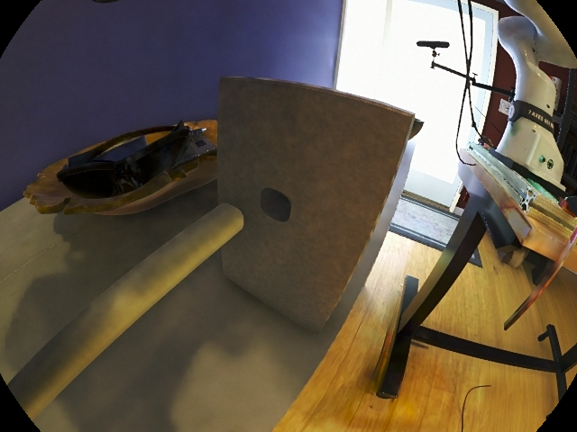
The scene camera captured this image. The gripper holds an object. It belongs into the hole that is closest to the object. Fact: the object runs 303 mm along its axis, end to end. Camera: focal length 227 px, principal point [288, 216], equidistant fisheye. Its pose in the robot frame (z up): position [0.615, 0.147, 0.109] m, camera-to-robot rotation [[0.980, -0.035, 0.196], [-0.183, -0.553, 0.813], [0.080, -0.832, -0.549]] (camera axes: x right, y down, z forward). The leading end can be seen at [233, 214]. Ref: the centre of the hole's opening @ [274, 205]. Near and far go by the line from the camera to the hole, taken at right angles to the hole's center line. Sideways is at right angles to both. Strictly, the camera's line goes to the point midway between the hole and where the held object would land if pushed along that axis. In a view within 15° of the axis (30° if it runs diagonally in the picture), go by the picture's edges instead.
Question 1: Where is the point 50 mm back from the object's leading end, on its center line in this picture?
[114, 312]

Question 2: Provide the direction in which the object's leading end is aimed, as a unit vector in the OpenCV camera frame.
[0.50, -0.50, 0.71]

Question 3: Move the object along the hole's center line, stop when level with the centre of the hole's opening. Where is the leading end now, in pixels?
[256, 200]

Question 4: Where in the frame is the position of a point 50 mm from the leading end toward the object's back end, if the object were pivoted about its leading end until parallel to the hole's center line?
[104, 299]

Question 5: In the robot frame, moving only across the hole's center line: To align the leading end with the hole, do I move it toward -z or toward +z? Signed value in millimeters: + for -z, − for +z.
-1

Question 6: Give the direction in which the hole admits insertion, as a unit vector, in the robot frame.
[0.69, 0.73, 0.00]

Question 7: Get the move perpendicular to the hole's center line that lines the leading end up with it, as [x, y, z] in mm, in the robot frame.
[6.3, -5.9, 1.4]

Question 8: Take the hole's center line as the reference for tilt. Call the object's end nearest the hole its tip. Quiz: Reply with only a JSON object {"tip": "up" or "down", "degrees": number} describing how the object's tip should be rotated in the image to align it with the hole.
{"tip": "down", "degrees": 4.8}

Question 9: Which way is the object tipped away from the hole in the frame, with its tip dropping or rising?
rising

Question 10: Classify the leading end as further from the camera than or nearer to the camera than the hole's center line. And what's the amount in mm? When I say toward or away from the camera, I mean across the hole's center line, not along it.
further, 7 mm

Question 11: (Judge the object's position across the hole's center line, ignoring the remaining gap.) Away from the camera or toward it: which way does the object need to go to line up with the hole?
toward
